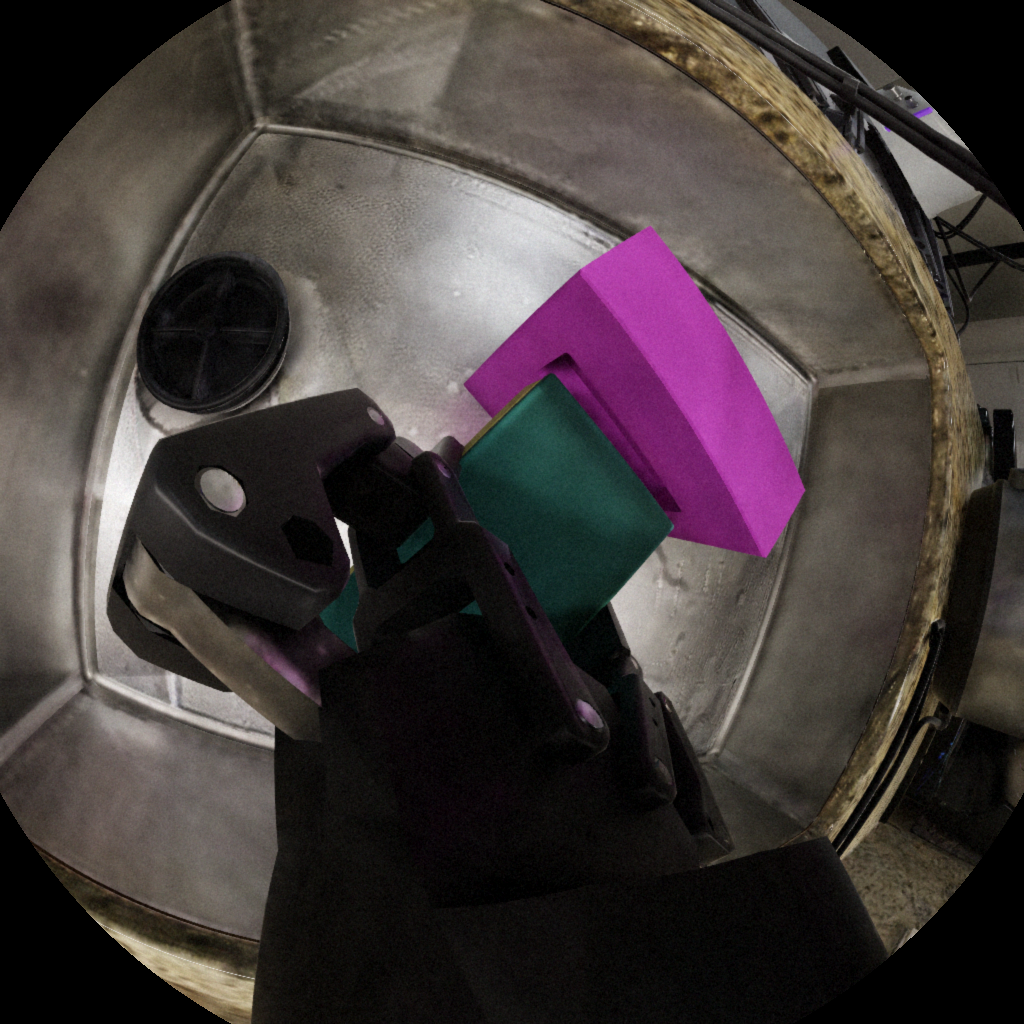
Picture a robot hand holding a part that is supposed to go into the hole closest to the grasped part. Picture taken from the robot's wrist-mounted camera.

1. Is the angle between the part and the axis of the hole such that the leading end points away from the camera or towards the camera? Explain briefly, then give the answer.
If it were straight, the part would be seen about 65° from end-on
It's seen about 71° from end-on
Its rear end leans 71 - 65 = 6° away from the camera, so its leading end points towards the camera
=> Towards

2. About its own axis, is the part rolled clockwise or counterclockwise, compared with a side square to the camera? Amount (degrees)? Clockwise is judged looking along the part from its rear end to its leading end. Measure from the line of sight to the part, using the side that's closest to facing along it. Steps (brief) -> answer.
Across its leading end, its midline runs from [539, 377] to [657, 519]
Square to the camera, that would run from [531, 387] to [674, 520]
So it's rolled about 21° clockwise
=> Clockwise, 21 deg

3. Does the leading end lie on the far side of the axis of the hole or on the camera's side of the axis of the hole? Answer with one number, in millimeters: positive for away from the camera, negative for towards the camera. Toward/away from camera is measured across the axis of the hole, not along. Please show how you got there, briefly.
Leading end at [604, 452], hole at [611, 440]
Gap along the axis ≈ 6.3 mm
Pushed straight in, it lands at [615, 441]
Its miss has a component of 2.7 px towards the camera
Scale that way ≈ 1.28 px/mm
Offset = 2.7 / 1.28 = 2.1 mm
=> -2.1

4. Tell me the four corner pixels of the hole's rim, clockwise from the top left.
[535, 371], [567, 351], [684, 513], [641, 507]

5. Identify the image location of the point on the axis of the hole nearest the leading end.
[600, 451]
